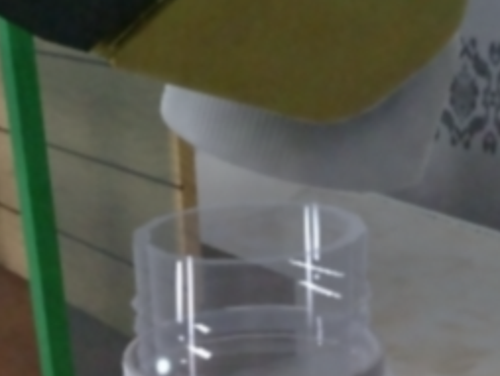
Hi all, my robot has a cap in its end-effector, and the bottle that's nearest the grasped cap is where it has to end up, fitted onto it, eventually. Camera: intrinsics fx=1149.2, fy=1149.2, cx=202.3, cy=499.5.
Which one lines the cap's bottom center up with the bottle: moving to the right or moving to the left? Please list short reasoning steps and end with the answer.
Bottom at (293, 138), bottle at (247, 229)
Gap along the axis ≈ 8.0 mm
Pushed straight on, it lands at (294, 208)
Its miss has a component of 47.5 px to the right
Scale that way ≈ 8.74 px/mm
Offset = 47.5 / 8.74 = 5.4 mm
So: left
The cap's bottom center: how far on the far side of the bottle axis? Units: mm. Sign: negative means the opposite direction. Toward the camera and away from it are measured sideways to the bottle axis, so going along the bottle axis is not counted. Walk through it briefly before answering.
Bottom at (293, 138), bottle at (247, 229)
Gap along the axis ≈ 8.0 mm
Pushed straight on, it lands at (294, 208)
Its miss has a component of 18.7 px further from the camera
Scale that way ≈ 2.26 px/mm
Offset = 18.7 / 2.26 = 8.3 mm
So: 8.3
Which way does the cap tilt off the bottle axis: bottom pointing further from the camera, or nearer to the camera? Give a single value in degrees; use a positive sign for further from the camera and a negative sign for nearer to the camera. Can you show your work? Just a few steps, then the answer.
If it were straight, the cap would be seen about 79° from end-on
It's seen about 74° from end-on
Its back end leans 79 - 74 = 5° nearer to the camera, so its bottom points further from the camera
So: 5
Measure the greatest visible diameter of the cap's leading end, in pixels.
270
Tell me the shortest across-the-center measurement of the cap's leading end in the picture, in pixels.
79
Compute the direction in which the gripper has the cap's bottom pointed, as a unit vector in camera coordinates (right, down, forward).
[-0.20, 0.80, 0.56]
